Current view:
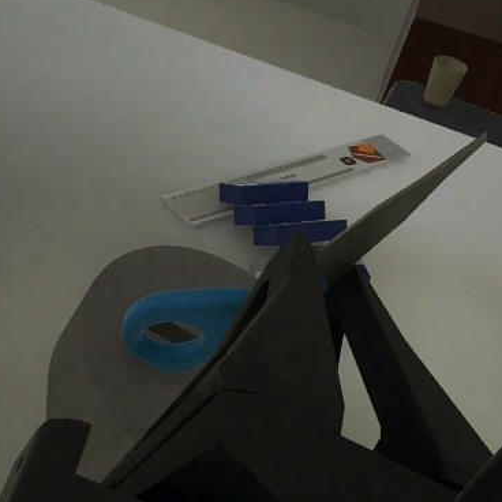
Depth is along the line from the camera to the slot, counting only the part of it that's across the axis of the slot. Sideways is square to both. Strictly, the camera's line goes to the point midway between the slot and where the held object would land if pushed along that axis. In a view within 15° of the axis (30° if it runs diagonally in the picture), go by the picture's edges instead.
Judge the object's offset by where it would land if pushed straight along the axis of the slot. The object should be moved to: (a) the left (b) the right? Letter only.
b
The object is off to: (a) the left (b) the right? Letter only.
a
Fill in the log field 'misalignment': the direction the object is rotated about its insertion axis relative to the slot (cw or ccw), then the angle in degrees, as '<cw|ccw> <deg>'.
ccw 6
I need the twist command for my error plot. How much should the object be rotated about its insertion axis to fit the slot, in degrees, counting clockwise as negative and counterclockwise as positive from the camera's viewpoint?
-6°
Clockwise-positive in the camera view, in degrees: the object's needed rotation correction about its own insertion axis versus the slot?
6°
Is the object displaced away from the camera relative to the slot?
No
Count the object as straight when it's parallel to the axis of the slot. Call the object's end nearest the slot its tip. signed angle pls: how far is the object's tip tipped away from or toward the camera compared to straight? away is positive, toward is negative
+11°
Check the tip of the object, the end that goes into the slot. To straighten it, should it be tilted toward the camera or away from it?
Toward the camera
